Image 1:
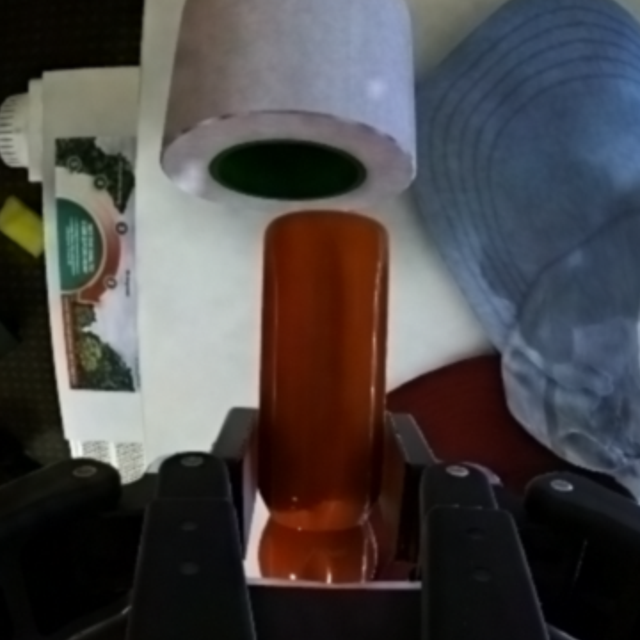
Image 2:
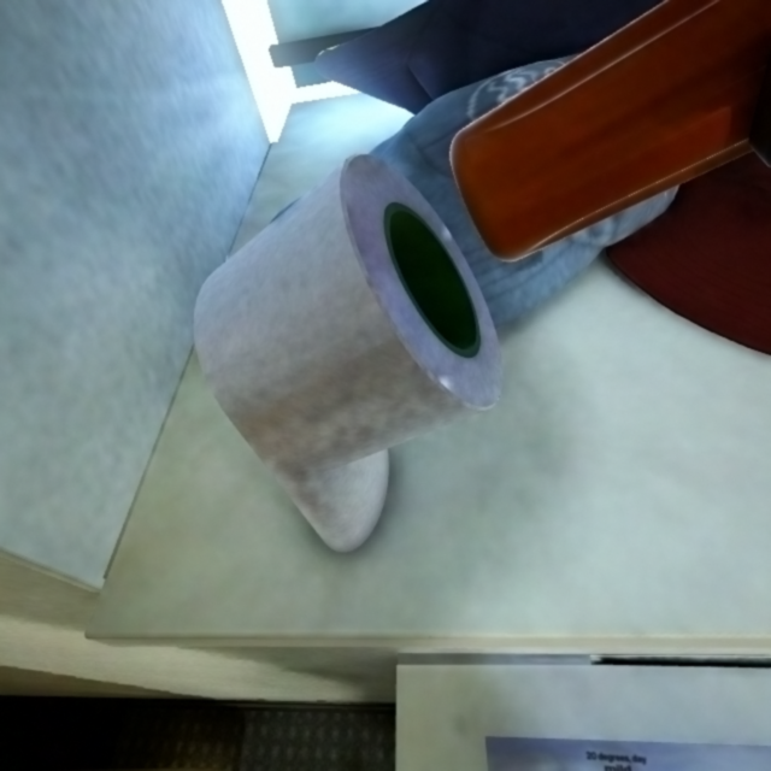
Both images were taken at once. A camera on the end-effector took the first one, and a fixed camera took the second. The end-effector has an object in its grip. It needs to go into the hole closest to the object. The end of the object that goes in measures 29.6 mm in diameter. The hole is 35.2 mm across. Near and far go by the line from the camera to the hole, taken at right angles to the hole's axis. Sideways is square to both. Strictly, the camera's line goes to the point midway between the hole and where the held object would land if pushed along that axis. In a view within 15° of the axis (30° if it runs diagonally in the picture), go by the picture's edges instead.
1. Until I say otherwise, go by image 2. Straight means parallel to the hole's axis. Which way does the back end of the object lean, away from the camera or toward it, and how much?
Away from the camera, 4 degrees.
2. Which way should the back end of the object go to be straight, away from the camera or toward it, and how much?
Toward the camera, 4 degrees.
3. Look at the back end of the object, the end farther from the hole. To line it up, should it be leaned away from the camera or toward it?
Toward it
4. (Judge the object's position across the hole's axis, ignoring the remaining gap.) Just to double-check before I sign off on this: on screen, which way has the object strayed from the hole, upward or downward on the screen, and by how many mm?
Upward, 9.6 mm
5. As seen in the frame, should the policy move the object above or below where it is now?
Below
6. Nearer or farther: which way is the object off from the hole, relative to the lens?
Farther
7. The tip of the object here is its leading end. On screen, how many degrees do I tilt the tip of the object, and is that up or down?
4°, down
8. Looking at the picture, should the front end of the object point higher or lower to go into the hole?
lower
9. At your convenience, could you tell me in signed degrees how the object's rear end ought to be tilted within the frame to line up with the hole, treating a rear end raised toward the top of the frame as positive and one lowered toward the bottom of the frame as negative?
+4°
